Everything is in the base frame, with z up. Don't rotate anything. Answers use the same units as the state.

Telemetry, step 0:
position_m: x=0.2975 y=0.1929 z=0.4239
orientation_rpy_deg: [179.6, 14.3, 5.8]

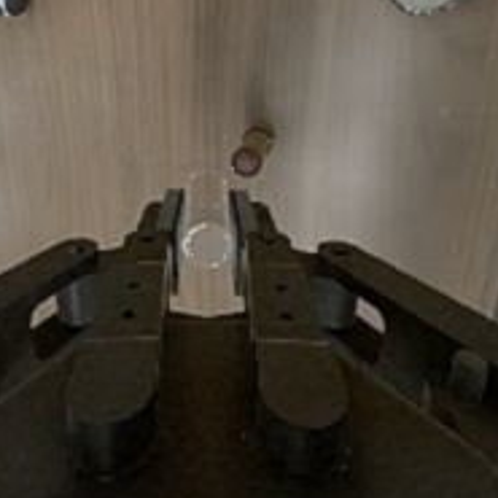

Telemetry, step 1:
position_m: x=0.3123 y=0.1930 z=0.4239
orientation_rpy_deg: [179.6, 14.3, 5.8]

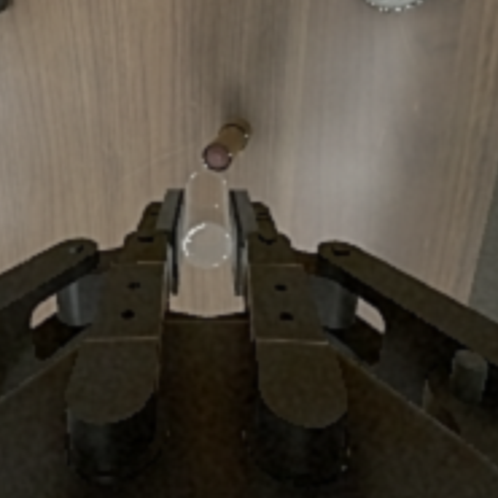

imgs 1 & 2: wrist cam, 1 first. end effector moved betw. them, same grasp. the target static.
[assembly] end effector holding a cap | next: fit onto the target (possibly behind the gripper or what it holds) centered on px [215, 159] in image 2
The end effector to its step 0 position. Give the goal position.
x=0.2975 y=0.1929 z=0.4239
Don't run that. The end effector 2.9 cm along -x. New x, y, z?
x=0.2833 y=0.1930 z=0.4239
